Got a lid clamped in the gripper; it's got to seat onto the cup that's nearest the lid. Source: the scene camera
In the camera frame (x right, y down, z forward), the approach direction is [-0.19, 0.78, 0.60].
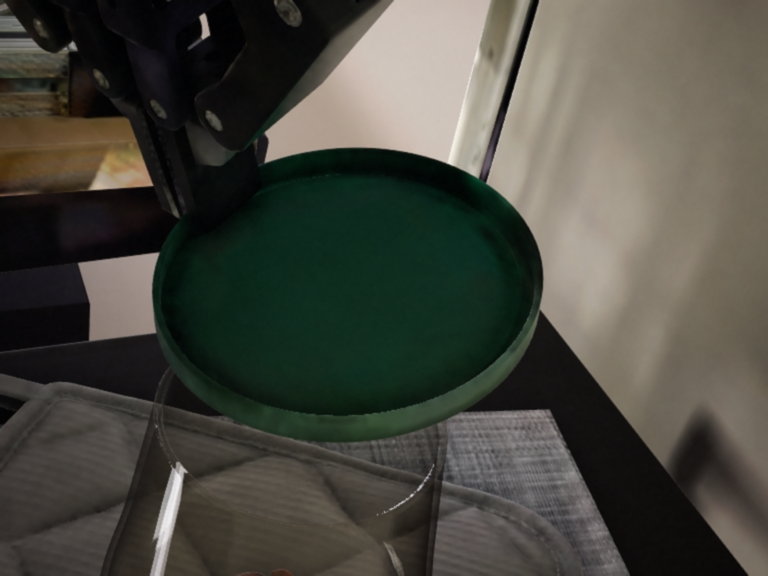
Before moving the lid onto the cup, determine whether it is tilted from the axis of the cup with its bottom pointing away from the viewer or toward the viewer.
away

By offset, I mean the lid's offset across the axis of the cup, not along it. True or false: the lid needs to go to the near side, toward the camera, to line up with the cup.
True

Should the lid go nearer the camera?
Yes

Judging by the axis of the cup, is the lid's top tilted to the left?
yes

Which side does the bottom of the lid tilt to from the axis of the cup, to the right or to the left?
right

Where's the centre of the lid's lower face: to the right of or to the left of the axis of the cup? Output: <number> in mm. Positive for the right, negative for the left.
+4.4
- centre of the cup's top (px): (303, 413)
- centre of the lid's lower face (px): (348, 288)
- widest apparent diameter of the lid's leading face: 386 px
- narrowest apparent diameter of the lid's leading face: 273 px
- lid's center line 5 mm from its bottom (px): (348, 273)
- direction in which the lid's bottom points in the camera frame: [-0.01, 0.71, 0.71]
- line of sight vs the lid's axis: 45°
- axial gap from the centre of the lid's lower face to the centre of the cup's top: 23.7 mm
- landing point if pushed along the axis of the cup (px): (332, 361)
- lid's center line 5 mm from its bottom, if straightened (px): (352, 271)
